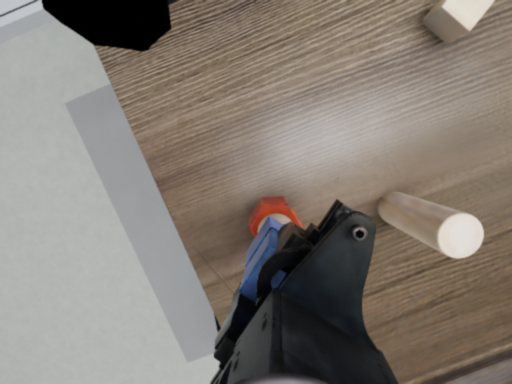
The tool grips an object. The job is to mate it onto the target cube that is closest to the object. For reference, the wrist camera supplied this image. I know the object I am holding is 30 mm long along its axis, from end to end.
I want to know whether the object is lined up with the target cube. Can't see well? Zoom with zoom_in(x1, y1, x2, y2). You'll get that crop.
zoom_in(200, 180, 340, 320)
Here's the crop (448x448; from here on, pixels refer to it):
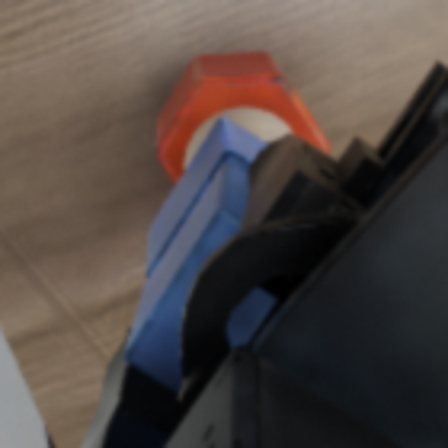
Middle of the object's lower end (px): (250,266)
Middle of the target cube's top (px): (249,252)
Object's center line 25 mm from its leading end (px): (250,322)
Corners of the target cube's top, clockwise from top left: (228,145), (358,224), (270,355), (142,280)
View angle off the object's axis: 20°
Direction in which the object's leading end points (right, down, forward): [0.07, -0.12, 0.99]
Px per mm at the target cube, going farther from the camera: 5.2
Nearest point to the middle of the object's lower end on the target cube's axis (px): (251,258)
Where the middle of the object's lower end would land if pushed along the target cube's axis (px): (249,260)
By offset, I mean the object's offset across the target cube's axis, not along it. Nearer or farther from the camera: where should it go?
nearer
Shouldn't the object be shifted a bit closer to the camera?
Yes
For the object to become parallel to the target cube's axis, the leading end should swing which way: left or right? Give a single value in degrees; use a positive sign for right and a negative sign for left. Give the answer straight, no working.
-4
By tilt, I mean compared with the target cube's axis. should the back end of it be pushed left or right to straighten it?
right
